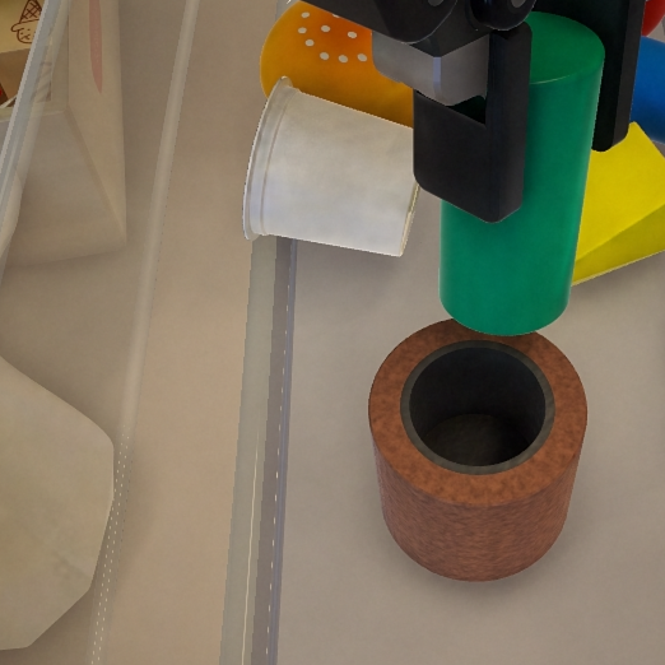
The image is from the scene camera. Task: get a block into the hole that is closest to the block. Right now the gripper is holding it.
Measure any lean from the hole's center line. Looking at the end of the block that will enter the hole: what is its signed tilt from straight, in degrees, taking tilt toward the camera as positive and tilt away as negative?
14°

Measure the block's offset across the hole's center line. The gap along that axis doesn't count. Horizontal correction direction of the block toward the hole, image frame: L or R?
L

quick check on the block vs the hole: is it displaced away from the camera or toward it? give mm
away from the camera, 18.7 mm

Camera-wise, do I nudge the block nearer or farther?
nearer

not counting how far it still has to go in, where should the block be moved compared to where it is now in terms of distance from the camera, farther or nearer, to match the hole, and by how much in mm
nearer, 18.7 mm
